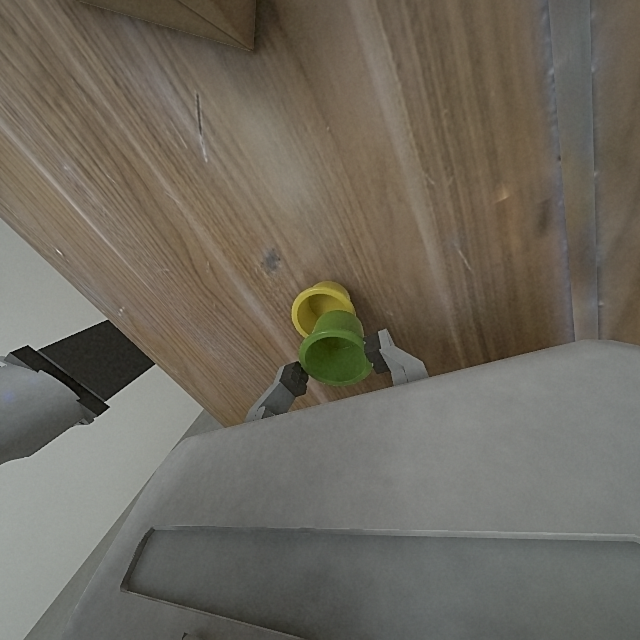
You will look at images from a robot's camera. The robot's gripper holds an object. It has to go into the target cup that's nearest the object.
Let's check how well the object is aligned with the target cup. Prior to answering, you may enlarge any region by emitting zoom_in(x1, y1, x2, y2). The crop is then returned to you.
zoom_in(300, 270, 430, 400)
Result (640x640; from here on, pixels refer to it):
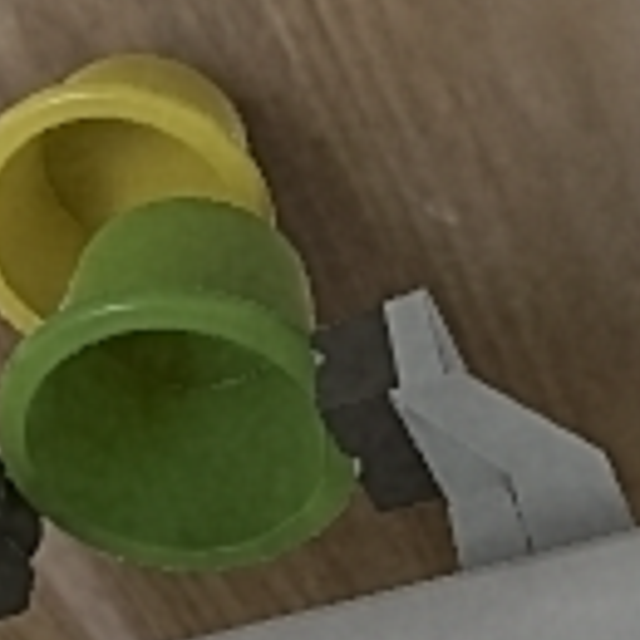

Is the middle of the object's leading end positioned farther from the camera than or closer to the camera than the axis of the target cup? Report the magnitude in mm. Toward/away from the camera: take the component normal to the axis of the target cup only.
4.1 mm farther

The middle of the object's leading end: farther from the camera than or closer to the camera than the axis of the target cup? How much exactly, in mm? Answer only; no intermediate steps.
4.1 mm farther

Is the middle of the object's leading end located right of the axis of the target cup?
Yes

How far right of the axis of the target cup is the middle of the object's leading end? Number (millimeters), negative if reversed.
15.6

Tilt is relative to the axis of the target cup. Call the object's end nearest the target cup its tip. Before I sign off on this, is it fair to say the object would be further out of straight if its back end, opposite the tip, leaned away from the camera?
Yes

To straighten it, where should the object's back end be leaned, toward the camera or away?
It should be leaned toward the camera.

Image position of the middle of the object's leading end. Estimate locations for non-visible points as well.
(190, 296)

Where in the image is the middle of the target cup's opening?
(110, 240)

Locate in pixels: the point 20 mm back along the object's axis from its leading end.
(182, 373)

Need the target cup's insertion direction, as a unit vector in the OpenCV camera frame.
[0.19, -0.48, 0.86]

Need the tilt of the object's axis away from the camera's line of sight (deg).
36

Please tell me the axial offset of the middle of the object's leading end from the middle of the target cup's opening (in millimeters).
4.1

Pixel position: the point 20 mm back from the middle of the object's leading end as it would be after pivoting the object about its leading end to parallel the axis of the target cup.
(176, 366)

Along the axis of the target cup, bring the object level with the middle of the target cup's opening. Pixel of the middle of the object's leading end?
(193, 284)

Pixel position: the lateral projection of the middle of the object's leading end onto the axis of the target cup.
(106, 251)

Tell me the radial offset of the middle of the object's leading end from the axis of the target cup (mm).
16.2
